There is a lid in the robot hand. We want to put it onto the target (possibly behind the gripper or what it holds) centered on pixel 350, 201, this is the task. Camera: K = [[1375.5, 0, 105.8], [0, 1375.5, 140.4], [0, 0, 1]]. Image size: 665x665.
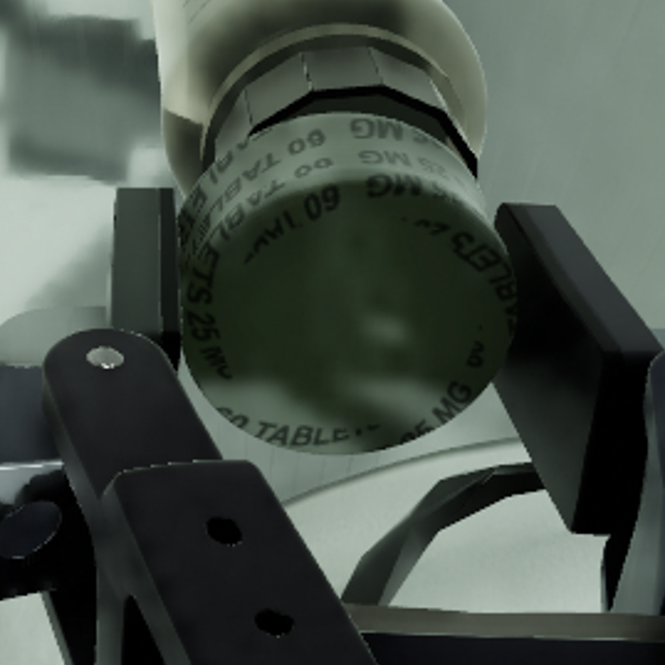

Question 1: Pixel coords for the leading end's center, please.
(330, 255)

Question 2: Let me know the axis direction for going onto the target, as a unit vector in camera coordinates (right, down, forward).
[-0.01, -0.46, 0.89]

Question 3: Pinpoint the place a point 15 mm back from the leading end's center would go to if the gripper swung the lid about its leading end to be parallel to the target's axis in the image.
(350, 326)

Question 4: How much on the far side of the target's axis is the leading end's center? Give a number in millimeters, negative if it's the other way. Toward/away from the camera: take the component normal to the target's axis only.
0.4

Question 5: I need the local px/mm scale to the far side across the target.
6.6

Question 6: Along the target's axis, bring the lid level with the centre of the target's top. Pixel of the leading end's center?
(318, 213)

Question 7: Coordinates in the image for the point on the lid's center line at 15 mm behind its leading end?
(349, 326)

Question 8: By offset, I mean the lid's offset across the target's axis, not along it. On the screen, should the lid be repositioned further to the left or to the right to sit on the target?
It should be repositioned further to the right.

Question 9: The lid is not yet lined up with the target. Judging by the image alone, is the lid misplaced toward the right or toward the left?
Toward the left

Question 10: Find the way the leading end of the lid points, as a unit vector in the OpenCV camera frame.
[0.00, -0.46, 0.89]

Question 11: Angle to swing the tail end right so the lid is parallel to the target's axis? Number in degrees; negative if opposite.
1

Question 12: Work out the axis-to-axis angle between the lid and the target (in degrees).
1°
